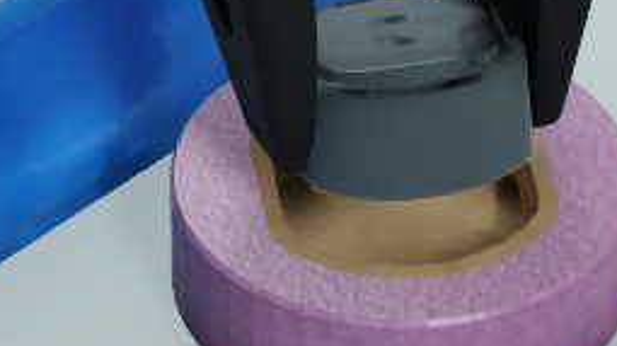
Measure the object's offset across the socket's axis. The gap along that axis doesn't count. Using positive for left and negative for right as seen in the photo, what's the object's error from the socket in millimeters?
-0.9 mm
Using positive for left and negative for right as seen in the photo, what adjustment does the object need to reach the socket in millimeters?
+0.9 mm
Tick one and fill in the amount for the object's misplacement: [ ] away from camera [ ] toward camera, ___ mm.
Toward camera, 2.6 mm
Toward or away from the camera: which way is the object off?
Toward the camera
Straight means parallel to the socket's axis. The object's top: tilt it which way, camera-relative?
Toward the camera.
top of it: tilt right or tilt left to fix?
right
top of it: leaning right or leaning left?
left
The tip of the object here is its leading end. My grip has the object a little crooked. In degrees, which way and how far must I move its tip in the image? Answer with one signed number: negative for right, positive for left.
5°
